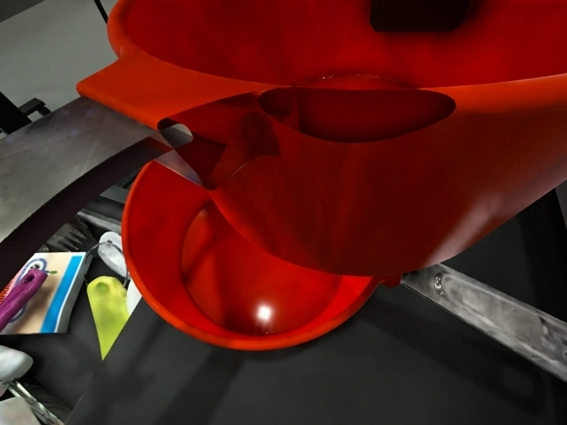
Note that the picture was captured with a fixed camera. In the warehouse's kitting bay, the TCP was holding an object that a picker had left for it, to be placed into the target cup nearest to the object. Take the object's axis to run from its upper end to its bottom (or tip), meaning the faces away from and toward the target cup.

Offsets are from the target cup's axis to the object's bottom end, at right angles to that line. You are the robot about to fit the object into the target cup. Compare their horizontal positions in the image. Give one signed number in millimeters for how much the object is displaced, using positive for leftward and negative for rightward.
-20.4 mm
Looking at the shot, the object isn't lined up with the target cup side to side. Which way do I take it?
Left
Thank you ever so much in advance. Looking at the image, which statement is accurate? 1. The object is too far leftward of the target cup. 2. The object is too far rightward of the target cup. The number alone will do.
2
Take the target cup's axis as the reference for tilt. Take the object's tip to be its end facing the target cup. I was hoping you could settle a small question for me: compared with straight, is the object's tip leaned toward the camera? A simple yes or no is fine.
Yes
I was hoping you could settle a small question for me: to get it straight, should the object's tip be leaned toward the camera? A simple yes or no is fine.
No
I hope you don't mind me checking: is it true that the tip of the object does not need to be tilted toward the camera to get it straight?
Yes
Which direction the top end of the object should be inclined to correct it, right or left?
It should be inclined to the right.
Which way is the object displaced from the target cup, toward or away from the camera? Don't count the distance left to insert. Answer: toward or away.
away
